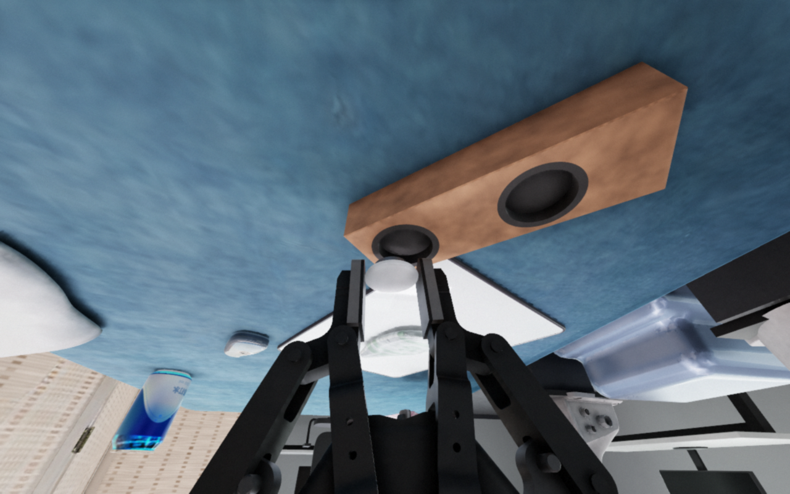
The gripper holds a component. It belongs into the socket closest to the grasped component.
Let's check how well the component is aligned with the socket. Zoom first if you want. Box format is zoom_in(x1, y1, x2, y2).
zoom_in(300, 170, 460, 330)
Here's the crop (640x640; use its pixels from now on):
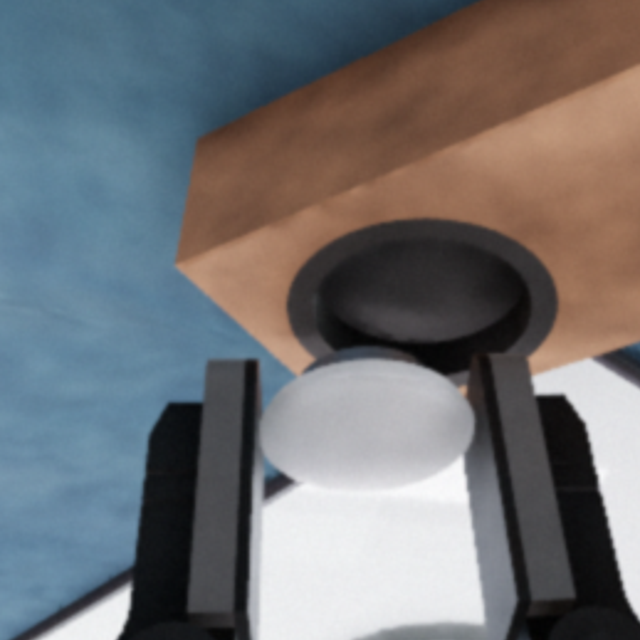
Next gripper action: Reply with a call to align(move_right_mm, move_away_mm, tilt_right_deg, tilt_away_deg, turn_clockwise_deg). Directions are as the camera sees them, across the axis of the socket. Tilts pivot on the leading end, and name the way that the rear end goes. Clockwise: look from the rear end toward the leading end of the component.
align(8.3, 0.4, -4, -1, 0)
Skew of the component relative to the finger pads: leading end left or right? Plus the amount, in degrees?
0°
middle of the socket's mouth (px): x=421, y=313
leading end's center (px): x=364, y=387
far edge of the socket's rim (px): x=419, y=377
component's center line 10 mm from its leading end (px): x=368, y=448
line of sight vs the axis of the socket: 51°
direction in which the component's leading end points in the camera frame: [-0.06, -0.78, 0.62]
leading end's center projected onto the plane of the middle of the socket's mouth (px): x=366, y=311
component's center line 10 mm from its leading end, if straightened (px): x=363, y=447
